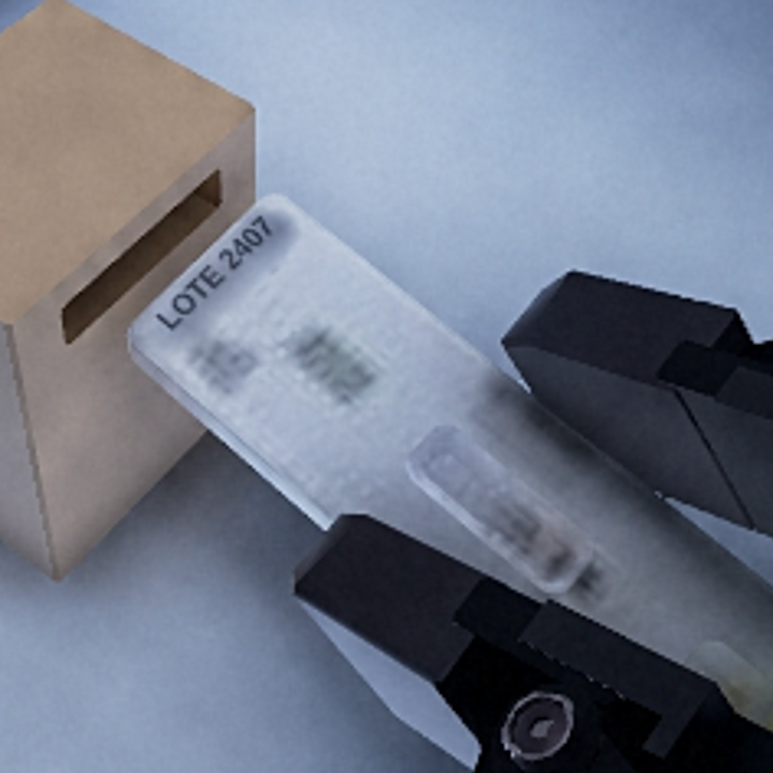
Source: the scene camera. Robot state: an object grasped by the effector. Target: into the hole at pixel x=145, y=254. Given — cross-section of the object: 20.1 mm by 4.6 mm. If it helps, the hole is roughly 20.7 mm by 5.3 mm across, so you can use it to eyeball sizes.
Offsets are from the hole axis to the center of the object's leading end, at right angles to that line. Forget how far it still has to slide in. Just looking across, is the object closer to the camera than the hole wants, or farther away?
farther away
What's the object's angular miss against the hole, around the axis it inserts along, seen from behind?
10 degrees counterclockwise
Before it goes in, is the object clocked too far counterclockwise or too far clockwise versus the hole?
counterclockwise
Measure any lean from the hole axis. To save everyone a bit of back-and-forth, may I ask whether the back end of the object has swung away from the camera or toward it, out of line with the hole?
Away
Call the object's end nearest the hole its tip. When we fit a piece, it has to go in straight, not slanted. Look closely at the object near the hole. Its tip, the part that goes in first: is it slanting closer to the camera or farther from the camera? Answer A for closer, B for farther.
A
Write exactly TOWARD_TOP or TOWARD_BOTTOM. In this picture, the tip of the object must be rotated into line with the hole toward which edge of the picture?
TOWARD_BOTTOM
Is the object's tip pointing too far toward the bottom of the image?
No
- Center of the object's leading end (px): (198, 267)
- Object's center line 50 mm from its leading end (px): (649, 644)
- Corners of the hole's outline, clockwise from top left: (59, 309), (220, 165), (221, 205), (65, 348)
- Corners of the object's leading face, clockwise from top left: (117, 331), (272, 183), (272, 207), (121, 352)
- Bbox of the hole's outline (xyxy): [59, 165, 221, 348]
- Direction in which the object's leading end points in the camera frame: [-0.75, -0.59, 0.30]
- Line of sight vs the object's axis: 71 deg
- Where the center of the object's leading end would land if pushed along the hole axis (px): (182, 257)
